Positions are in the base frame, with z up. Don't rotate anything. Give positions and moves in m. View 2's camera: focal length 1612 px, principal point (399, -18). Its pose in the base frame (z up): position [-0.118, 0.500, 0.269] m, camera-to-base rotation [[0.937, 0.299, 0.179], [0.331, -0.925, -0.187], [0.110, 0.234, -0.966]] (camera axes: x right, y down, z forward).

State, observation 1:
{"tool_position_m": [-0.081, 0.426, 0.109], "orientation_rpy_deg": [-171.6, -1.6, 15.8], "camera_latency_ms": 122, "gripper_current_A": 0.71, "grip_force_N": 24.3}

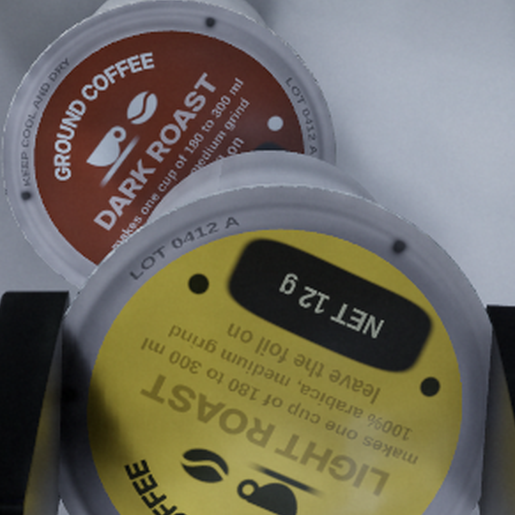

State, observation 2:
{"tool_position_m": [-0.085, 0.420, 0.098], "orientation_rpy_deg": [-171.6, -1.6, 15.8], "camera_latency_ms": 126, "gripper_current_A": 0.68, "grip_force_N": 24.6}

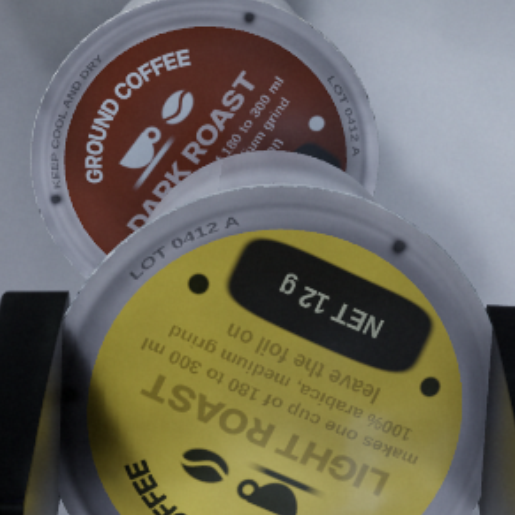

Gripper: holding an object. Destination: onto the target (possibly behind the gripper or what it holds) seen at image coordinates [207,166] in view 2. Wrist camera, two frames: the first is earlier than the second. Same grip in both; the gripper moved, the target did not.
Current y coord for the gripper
0.420 m
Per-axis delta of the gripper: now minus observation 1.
[-0.004, -0.006, -0.011]
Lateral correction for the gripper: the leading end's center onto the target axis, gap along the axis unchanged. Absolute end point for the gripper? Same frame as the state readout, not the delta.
[-0.096, 0.427, 0.098]
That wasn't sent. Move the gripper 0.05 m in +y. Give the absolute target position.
[-0.085, 0.470, 0.098]
